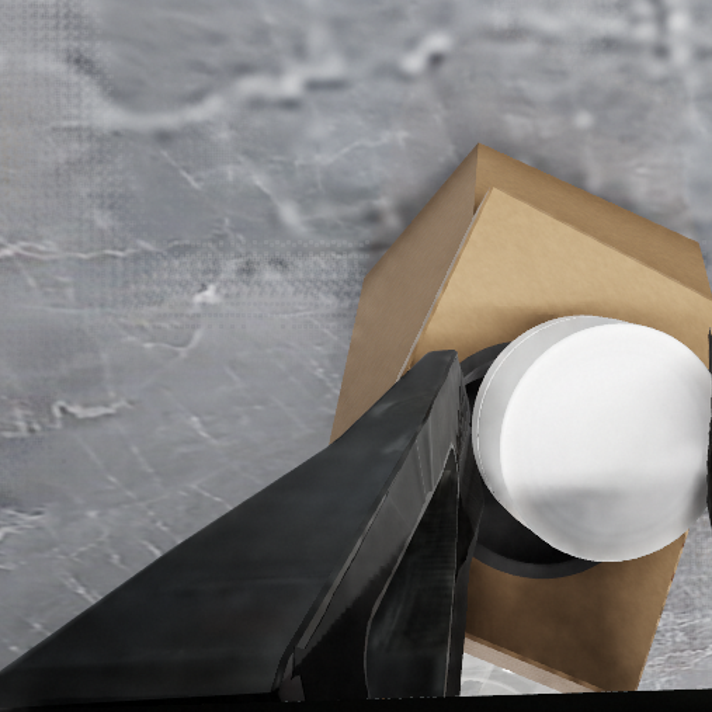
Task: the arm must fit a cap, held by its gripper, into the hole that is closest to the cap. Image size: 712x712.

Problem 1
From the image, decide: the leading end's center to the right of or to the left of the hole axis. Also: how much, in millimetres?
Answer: right, 0.2 mm

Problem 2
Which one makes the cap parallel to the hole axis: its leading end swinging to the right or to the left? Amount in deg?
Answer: 0°

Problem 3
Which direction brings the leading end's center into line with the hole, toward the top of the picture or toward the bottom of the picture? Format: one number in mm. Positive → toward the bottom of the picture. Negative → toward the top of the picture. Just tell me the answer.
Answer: -0.4

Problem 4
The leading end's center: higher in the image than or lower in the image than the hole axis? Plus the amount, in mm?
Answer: lower, 0.4 mm

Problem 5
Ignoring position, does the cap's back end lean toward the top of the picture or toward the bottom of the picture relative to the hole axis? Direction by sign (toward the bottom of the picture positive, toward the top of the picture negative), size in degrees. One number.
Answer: 23
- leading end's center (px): [581, 426]
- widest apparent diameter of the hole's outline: 216 px
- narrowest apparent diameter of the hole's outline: 201 px
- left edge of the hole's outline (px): [431, 445]
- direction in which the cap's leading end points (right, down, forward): [-0.34, -0.11, 0.93]
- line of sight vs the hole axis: 22°
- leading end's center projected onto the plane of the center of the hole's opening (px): [540, 458]
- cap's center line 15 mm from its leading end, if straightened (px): [619, 395]
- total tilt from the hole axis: 23°
